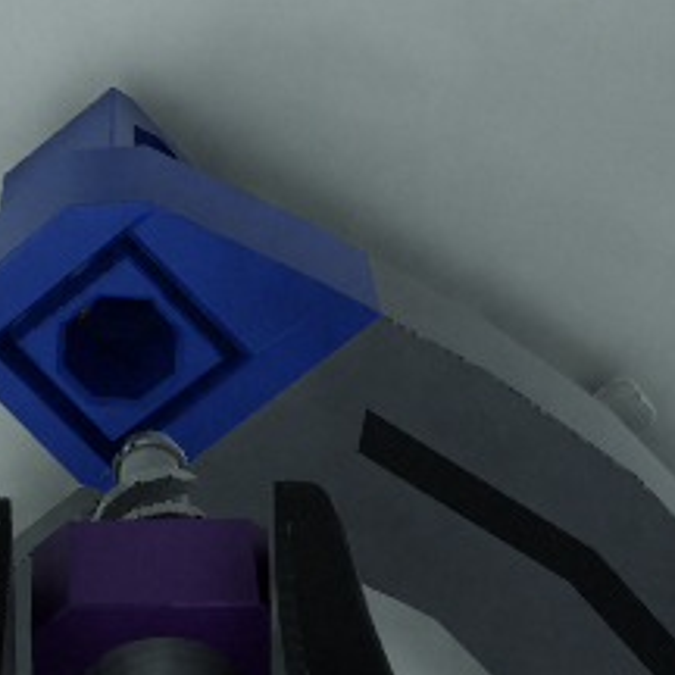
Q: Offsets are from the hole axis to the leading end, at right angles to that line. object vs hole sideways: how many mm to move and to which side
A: 2.7 mm, left
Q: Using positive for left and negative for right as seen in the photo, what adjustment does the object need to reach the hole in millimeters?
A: +2.7 mm
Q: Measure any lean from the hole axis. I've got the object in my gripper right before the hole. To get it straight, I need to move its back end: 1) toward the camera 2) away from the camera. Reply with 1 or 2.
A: 1
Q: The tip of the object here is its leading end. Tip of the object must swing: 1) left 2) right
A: 2
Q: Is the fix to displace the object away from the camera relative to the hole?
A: Yes
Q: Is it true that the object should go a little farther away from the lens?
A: Yes
